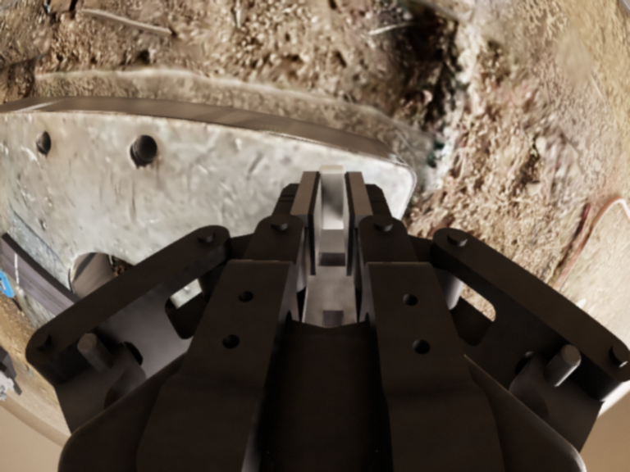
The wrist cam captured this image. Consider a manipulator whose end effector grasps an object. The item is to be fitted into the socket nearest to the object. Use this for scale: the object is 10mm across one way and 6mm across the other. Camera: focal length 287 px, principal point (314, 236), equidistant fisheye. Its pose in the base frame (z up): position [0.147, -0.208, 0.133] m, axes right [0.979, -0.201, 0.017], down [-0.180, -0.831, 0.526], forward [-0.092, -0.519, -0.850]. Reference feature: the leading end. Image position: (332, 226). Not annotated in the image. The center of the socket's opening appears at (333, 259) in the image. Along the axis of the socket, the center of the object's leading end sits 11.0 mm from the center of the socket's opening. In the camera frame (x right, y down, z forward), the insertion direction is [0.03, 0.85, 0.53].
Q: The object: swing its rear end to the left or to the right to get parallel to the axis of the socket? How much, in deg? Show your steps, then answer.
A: Leading end at (332, 226)
20 mm back along its center line: (332, 185)
If it were straight, that would be at (332, 182)
The difference has a component of 0.1 px to the left
At about 2.55 px/mm, that's 0.1 / 2.55 = 0.0 mm
Its rear end leans asin(0.0 / 20) = 0° that way
So: 0°
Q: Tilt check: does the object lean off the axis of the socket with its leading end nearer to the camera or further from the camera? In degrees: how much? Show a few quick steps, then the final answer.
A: If it were straight, the object would be seen about 60° from end-on
It's seen about 52° from end-on
Its rear end leans 60 - 52 = 8° nearer to the camera, so its leading end points further from the camera
So: further, 8°
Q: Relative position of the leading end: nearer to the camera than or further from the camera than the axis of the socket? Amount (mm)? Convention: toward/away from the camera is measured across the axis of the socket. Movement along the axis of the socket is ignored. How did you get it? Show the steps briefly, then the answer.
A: Leading end at (332, 226), socket at (333, 259)
Gap along the axis ≈ 11.0 mm
Pushed straight in, it lands at (332, 247)
Its miss has a component of 11.8 px further from the camera
Scale that way ≈ 1.33 px/mm
Offset = 11.8 / 1.33 = 8.9 mm
So: further, 8.9 mm
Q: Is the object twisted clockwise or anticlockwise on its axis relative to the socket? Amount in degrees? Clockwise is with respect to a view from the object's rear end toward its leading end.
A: clockwise, 1°
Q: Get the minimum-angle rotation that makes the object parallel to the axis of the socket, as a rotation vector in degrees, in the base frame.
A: [-8, 1, -1]
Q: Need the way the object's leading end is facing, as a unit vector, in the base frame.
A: [-0.16, -0.98, -0.14]
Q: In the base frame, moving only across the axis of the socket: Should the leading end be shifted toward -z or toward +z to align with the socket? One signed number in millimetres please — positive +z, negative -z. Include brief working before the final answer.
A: Move to the right ≈ 0.5 mm, along [0.98, -0.17, 0.07]
Move further from the camera ≈ -8.9 mm, along [0.07, -0.01, -1.00]
z: 0.5 × 0.07 + -8.9 × -1.0 = 8.9 mm
So: +8.9
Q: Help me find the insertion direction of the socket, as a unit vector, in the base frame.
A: [-0.17, -0.98, 0.00]
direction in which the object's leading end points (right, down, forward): [0.04, 0.77, 0.64]
